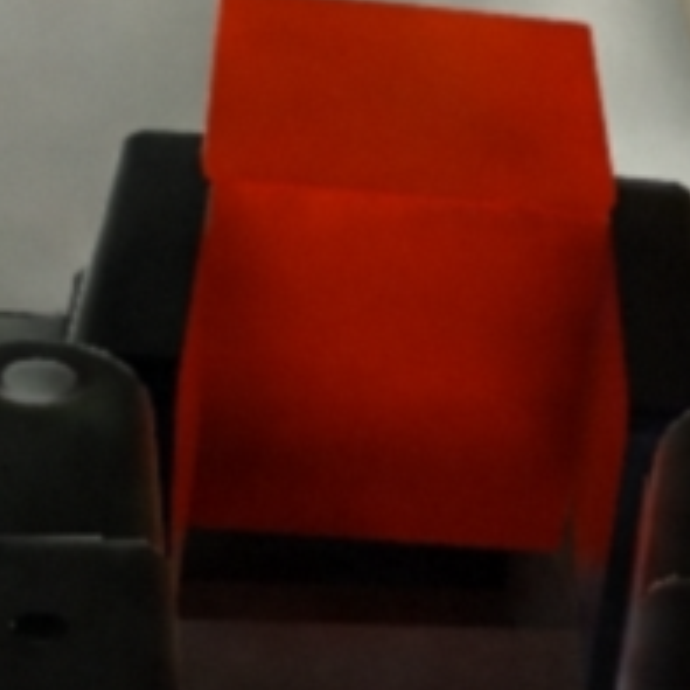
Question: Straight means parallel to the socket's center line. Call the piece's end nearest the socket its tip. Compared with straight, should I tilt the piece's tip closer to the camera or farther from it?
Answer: Closer to the camera.

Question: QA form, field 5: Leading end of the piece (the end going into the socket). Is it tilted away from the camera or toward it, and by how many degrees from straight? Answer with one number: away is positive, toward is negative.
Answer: 16.8°

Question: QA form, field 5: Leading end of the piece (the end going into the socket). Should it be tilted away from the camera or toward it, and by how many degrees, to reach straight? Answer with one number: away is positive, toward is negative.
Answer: -16.8°

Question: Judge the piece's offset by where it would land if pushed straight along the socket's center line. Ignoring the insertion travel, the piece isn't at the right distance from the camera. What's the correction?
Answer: Bring it closer to the camera.

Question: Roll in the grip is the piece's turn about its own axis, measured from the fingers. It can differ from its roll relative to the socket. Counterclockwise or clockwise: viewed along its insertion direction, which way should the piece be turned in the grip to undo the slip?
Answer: It should be turned clockwise in the grip.

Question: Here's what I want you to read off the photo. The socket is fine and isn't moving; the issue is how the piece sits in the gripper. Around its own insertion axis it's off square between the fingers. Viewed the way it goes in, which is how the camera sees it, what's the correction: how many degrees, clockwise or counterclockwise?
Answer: 1.8 degrees clockwise

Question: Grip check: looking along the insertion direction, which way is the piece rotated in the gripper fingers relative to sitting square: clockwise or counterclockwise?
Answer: Counterclockwise

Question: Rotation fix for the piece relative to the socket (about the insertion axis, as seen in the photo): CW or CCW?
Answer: CCW

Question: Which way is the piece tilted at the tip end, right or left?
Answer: Left

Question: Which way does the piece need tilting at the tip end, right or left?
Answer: Right
